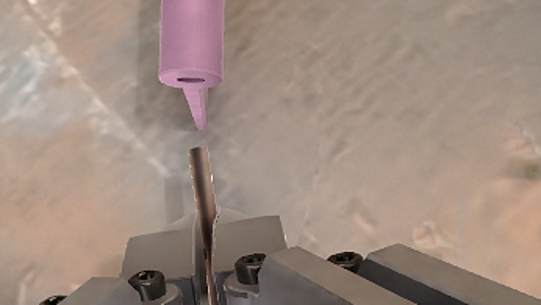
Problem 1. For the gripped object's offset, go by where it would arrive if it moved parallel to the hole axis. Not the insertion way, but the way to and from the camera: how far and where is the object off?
8 mm too far from the camera

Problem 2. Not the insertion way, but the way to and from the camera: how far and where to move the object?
8 mm closer to the camera

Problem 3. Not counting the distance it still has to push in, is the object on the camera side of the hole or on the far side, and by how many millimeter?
On the far side, 8 mm.

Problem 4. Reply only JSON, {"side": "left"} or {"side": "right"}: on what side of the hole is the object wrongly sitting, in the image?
{"side": "right"}

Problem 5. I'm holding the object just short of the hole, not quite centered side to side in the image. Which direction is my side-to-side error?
Rightward.

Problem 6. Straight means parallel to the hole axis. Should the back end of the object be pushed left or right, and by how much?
Left, 10°

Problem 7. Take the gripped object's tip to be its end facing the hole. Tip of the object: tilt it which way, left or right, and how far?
10° to the right

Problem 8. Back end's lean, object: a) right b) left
a
